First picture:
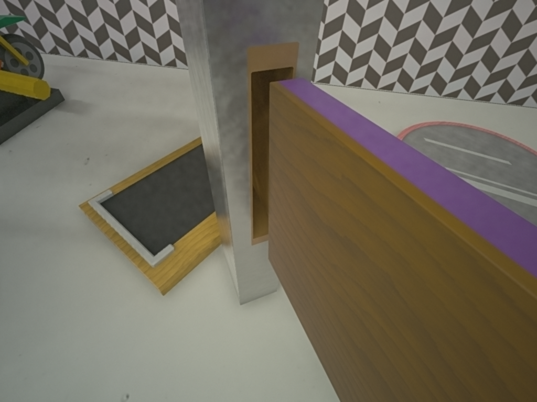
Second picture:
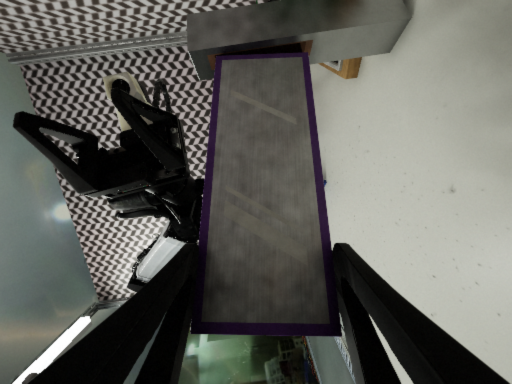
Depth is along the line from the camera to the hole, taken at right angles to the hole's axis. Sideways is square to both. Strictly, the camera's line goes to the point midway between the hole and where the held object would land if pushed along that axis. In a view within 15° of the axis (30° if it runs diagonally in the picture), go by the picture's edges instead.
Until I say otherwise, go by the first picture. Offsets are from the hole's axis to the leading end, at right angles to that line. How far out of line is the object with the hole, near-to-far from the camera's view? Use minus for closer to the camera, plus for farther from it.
+1.0 mm
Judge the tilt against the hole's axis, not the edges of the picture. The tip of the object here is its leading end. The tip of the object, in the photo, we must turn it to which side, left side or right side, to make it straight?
right
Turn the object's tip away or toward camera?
toward
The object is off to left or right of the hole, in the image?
Right
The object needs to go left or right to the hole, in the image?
Left
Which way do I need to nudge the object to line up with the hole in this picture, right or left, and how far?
Left, 1.7 mm
